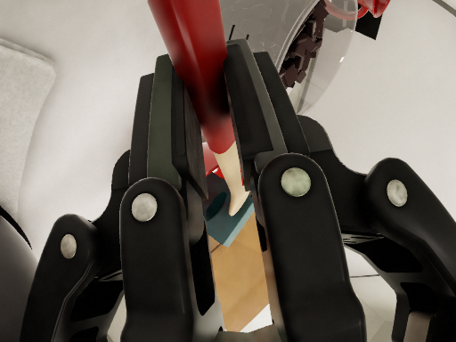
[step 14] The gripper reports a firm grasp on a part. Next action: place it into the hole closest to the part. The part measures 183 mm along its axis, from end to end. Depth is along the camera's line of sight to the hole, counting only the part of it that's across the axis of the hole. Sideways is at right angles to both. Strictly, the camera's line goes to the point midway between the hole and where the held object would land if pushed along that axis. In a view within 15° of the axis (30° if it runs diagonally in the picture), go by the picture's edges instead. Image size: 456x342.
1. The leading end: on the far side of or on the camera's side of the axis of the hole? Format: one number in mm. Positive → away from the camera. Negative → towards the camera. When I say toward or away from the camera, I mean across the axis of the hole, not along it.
-11

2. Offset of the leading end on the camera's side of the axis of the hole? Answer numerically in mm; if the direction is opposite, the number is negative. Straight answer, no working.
11

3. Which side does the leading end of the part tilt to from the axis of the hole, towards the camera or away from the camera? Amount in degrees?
1° away

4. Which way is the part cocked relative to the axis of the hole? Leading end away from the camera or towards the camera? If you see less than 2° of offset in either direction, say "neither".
neither
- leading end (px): [240, 204]
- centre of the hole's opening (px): [215, 206]
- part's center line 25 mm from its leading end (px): [238, 198]
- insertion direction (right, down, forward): [0.12, 0.39, 0.91]
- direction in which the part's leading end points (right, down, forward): [0.11, 0.37, 0.92]
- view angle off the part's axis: 13°

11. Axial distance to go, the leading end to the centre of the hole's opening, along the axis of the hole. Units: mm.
Hard to tell at this size: probably 1 to 23 mm. A closer look would help.
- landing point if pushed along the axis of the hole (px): [241, 206]
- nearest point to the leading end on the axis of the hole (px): [214, 204]
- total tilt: 1°
